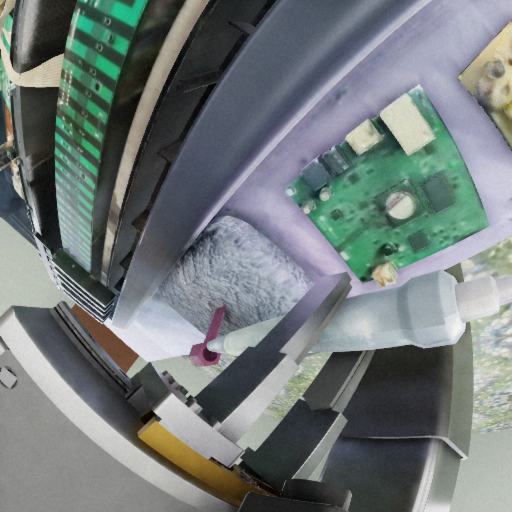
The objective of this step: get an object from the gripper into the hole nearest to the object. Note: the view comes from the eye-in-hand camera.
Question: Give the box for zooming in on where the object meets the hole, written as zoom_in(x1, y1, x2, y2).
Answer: zoom_in(150, 280, 250, 380)
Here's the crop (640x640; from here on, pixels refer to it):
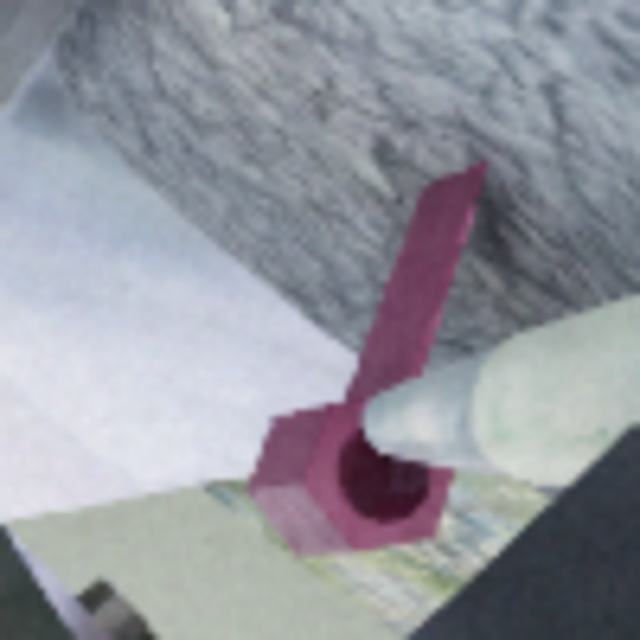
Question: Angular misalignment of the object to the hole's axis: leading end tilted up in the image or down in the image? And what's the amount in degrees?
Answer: up, 4°
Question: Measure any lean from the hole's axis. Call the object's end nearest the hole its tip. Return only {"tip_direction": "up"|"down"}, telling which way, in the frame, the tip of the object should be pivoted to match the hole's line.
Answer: {"tip_direction": "down"}
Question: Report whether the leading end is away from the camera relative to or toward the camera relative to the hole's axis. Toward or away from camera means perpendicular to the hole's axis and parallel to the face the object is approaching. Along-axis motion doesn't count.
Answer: away
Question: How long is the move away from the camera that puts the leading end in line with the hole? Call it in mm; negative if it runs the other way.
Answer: -2
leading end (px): [391, 422]
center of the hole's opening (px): [384, 472]
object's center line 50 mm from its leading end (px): [628, 405]
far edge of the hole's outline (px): [429, 464]
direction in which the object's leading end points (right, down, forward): [-0.59, 0.32, 0.74]
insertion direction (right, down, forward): [-0.57, 0.38, 0.73]
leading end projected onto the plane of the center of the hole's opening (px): [389, 423]
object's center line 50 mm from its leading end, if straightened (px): [618, 374]
